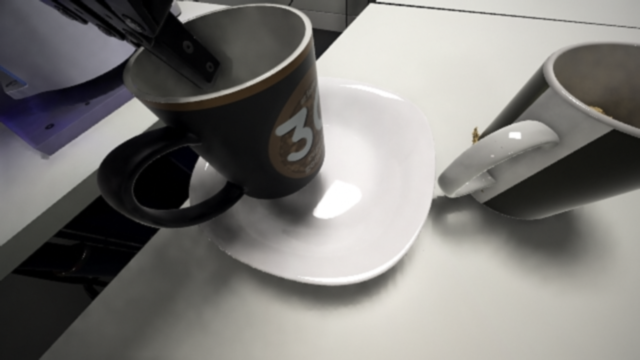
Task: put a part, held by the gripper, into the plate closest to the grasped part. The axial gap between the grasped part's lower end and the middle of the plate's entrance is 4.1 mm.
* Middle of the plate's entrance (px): (316, 147)
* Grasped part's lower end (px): (276, 155)
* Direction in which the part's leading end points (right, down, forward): [0.10, 0.50, 0.86]
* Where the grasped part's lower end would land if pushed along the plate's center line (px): (277, 158)
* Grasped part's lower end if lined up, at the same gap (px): (315, 144)
